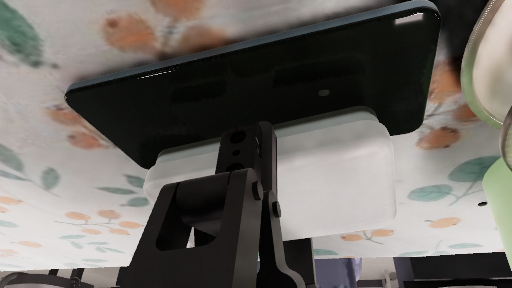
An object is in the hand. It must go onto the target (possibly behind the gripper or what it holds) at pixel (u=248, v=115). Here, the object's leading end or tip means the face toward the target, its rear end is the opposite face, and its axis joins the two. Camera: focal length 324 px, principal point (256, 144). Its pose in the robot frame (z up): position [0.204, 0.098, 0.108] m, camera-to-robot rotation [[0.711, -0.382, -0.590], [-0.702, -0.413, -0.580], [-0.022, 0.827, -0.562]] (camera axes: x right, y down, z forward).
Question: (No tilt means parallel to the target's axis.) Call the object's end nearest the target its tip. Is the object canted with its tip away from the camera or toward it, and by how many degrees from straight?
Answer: Tip away from the camera, 12.0°

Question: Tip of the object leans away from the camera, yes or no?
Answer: Yes

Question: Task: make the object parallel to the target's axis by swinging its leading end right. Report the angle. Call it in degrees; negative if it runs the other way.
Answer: -0.6

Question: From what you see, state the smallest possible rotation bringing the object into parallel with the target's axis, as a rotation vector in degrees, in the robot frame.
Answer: [9, -8, 0]

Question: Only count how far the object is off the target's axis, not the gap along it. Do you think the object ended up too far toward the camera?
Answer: No

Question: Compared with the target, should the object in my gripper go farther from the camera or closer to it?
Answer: It should go closer to the camera.

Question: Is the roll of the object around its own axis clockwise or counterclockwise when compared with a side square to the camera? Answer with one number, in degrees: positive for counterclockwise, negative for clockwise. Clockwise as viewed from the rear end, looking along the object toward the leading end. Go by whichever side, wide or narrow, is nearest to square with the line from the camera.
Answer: 15.9

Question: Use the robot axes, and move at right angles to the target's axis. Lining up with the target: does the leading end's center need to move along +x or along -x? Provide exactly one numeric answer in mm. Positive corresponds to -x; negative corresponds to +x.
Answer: -6.8

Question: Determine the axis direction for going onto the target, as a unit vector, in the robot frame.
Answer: [0.00, 0.00, -1.00]

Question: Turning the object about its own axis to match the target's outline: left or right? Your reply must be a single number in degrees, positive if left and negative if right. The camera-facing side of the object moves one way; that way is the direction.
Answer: -1.3

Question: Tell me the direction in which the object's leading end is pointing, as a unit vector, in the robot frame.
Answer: [-0.14, -0.16, -0.98]

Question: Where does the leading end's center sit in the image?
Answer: (272, 171)

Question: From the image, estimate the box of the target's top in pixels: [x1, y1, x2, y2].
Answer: [53, 2, 447, 172]

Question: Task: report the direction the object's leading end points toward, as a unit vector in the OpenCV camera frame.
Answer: [0.03, -0.69, 0.72]

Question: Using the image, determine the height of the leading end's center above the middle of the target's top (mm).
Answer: 18.1

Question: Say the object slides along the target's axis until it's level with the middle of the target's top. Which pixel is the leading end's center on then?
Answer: (272, 141)
